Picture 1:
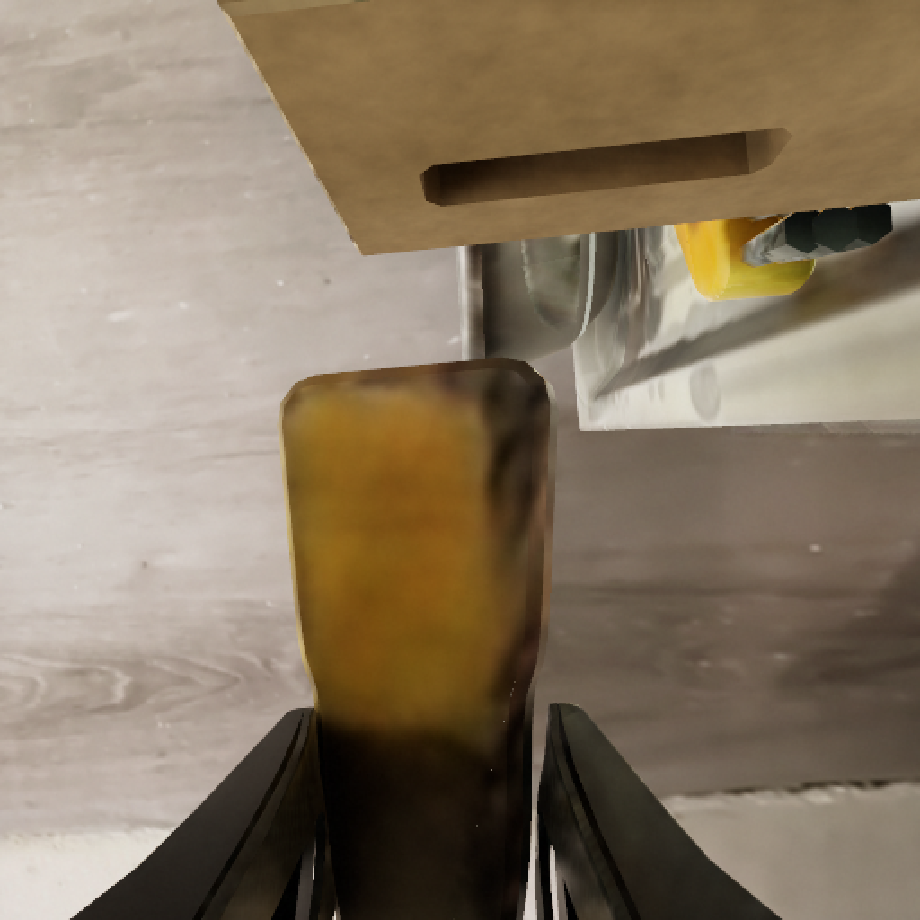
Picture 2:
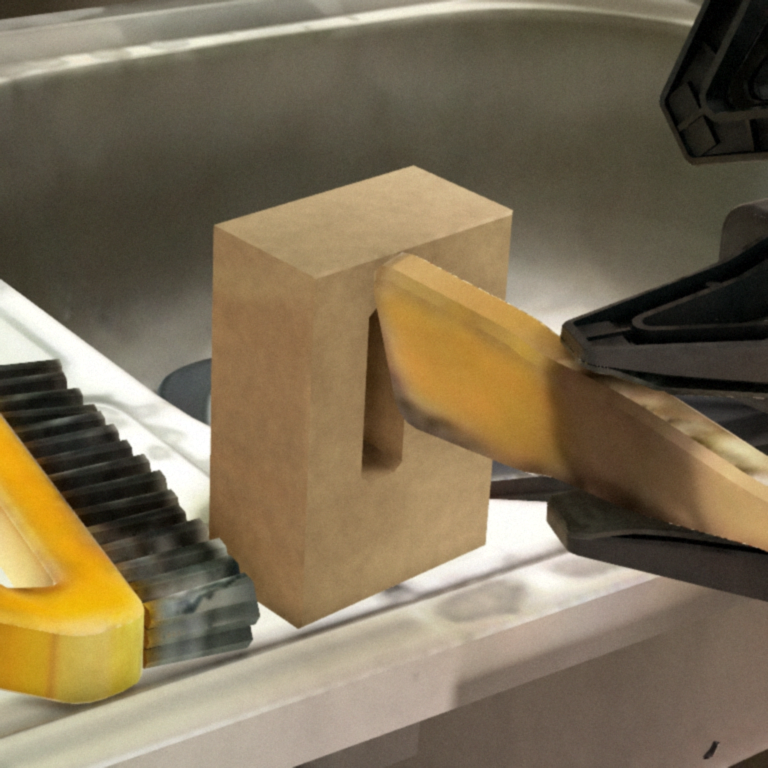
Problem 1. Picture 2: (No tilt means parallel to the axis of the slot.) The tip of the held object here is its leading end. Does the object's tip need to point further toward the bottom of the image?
No
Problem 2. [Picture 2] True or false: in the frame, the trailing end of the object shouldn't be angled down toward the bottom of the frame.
False
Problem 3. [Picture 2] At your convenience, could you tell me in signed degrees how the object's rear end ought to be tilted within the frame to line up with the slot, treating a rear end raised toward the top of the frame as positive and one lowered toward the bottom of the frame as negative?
-2°
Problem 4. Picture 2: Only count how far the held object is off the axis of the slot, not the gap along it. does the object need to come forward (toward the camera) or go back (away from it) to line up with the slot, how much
back, 25.3 mm
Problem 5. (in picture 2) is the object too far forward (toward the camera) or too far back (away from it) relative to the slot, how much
too far forward, 25.3 mm
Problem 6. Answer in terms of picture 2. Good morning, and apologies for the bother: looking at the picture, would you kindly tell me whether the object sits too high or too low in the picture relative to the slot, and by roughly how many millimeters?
Too high, by 10.2 mm
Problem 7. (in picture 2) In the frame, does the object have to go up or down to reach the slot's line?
It has to go down in the frame.
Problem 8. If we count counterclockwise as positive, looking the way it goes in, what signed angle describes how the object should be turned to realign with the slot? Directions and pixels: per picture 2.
-14°
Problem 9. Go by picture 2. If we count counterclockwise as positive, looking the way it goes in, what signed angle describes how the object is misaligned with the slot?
14°
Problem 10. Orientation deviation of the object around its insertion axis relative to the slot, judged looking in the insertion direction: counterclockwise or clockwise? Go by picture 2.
counterclockwise
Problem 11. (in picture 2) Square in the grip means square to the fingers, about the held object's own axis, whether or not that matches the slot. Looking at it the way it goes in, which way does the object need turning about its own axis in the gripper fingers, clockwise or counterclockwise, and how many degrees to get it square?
18° clockwise
